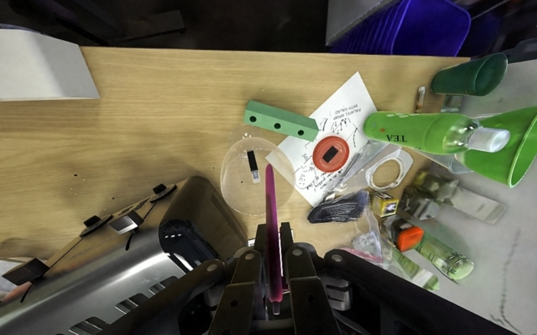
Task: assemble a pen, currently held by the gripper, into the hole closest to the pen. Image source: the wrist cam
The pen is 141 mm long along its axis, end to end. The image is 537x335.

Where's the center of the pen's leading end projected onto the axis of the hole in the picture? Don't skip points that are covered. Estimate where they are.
[276, 162]
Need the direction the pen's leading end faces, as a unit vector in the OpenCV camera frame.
[-0.03, -0.65, 0.76]
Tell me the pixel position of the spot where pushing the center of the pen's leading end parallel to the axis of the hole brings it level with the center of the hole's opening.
[272, 127]
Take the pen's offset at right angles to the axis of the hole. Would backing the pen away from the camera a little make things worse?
Yes
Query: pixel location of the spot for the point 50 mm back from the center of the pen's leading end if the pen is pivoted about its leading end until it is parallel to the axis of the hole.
[266, 194]
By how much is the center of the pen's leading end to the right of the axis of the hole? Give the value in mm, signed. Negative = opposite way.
-9
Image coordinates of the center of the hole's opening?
[277, 126]
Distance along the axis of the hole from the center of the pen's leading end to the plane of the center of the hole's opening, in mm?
Can't tell exactly at this size: roughly 98 to 127 mm. A closer look would settle it.
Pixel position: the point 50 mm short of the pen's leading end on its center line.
[270, 194]
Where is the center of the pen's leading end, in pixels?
[269, 164]
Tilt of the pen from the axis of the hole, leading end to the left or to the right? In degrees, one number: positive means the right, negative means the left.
-4.9
